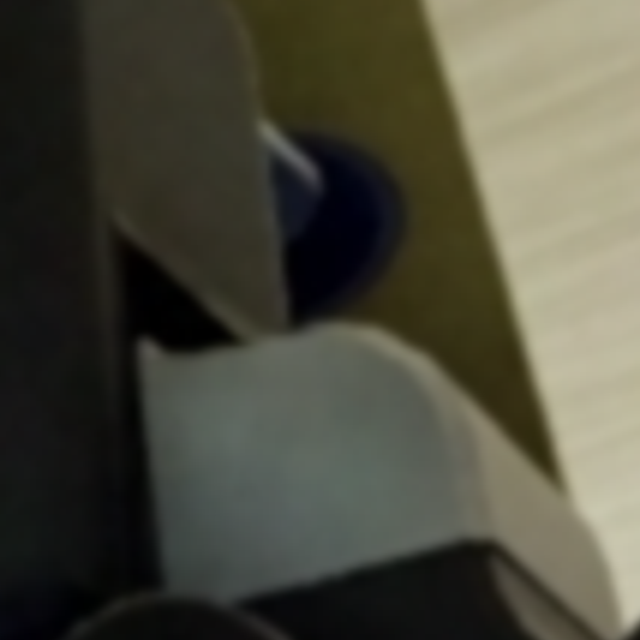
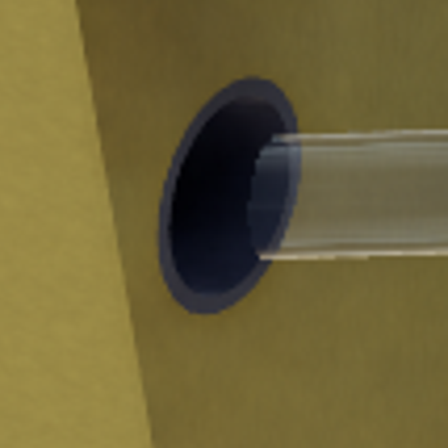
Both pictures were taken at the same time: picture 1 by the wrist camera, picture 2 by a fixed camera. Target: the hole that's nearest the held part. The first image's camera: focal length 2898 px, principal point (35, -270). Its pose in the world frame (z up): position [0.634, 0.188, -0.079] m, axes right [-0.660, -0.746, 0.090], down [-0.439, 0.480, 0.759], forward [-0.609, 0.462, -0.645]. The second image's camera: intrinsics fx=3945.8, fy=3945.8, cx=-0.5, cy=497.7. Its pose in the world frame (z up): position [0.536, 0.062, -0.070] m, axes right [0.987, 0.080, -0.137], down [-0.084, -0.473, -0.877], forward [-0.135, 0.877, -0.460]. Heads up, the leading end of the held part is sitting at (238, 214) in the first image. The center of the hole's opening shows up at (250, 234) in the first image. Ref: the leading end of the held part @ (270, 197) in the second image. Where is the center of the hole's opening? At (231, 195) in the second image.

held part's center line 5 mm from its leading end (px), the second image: (358, 194)
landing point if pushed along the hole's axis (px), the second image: (232, 193)
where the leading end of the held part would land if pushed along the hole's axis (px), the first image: (248, 236)
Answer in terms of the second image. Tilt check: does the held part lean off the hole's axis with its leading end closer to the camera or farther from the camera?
closer
